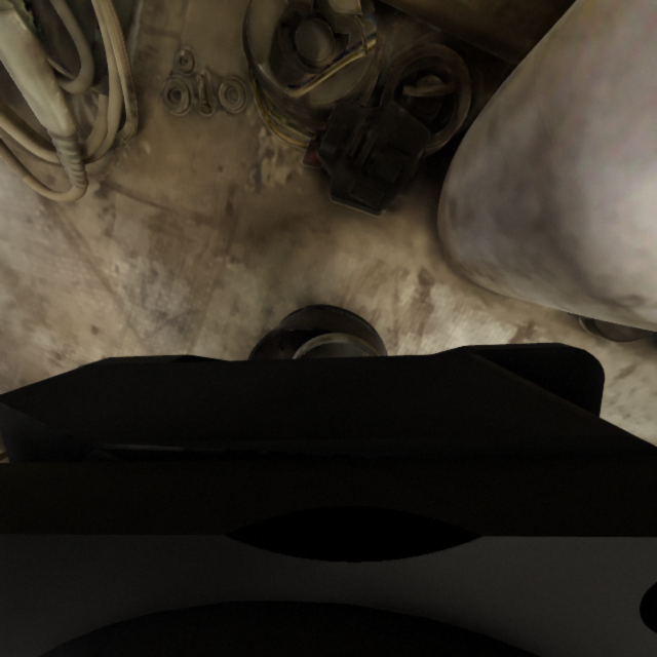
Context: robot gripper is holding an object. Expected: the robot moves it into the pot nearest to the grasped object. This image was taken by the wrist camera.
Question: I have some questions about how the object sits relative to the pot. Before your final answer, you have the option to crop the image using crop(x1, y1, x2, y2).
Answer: crop(190, 230, 560, 600)
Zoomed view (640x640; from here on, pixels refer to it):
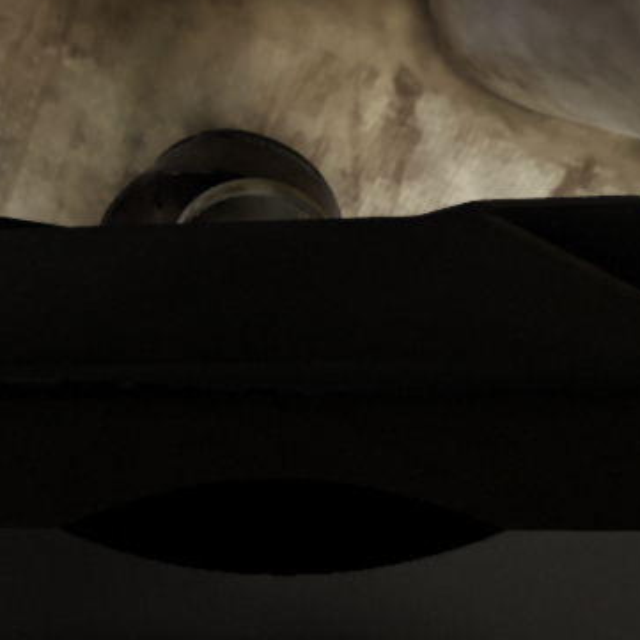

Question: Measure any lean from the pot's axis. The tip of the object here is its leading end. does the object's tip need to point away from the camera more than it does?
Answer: yes

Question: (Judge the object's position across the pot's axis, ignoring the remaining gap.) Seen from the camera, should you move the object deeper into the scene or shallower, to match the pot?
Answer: Deeper

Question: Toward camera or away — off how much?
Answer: 15 mm toward the camera.
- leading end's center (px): (252, 253)
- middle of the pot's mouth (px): (210, 291)
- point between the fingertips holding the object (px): (253, 266)
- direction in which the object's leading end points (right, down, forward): [0.06, -0.39, 0.92]
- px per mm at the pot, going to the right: 3.5
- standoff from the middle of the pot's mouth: 5 mm
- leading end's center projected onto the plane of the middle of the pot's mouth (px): (252, 246)
